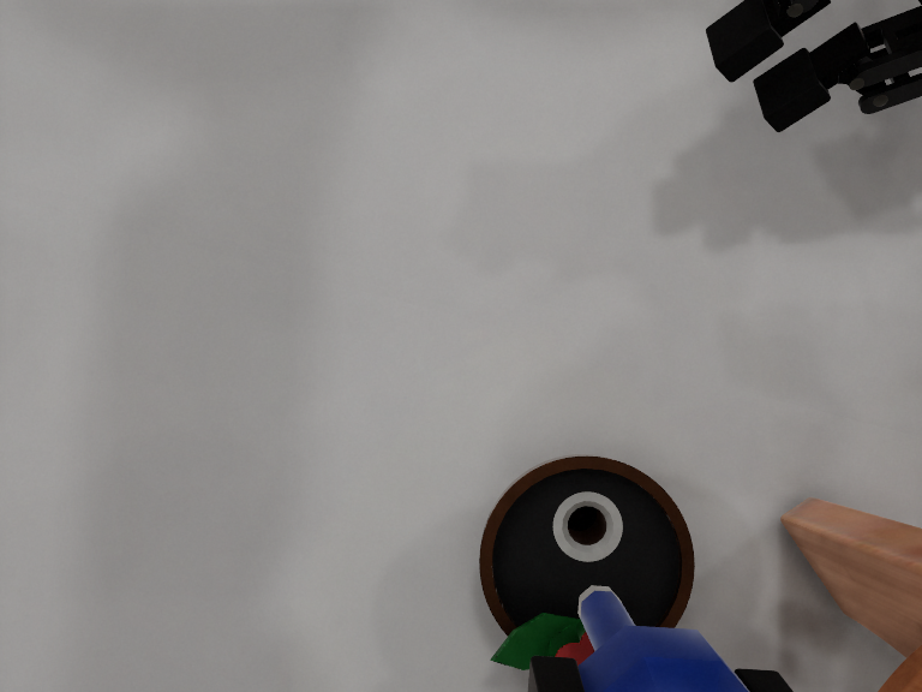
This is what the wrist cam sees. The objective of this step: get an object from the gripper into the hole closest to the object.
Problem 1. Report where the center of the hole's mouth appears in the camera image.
[587, 526]
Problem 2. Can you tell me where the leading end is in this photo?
[596, 602]
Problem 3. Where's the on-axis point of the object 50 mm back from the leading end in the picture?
[637, 679]
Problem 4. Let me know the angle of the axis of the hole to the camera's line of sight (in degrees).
9°
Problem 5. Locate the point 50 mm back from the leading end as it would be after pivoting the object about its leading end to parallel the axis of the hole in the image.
[620, 654]
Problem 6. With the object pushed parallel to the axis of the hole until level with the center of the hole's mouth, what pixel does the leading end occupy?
[575, 556]
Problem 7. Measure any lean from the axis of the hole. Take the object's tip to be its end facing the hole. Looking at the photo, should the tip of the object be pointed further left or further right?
It should be pointed further right.
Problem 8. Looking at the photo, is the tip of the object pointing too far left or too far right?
It's pointing too far left.
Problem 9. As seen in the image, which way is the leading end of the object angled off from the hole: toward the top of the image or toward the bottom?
top
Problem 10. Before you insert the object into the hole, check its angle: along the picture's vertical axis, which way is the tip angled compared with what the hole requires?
Up
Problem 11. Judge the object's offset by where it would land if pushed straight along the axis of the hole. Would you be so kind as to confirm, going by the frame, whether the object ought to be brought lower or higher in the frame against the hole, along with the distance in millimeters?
Higher, 9.4 mm
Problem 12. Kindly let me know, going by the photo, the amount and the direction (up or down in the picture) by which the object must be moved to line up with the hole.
Up, 9.4 mm
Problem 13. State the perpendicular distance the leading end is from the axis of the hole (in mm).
10.1 mm
